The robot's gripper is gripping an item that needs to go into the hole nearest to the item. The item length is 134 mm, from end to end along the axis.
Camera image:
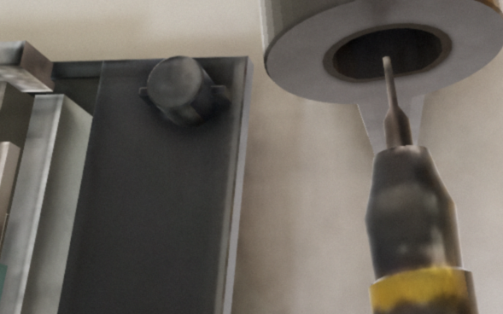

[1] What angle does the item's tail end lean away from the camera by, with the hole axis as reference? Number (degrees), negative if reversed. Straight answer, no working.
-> 0.1
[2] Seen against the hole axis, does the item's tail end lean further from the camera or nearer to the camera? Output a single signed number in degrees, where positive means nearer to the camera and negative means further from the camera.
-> -0.1
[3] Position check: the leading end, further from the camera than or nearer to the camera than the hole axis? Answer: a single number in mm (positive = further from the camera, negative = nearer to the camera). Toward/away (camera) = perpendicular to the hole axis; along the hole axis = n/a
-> -2.3
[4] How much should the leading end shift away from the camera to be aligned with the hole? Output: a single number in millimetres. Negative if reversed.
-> 2.3
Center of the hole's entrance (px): (387, 55)
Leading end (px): (386, 57)
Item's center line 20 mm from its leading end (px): (404, 175)
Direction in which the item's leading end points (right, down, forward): [-0.13, -0.90, 0.42]
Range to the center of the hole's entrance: 12.9 cm
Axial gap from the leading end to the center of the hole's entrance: 1.5 mm
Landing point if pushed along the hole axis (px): (385, 49)
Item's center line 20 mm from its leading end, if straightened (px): (405, 175)
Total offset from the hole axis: 2.4 mm
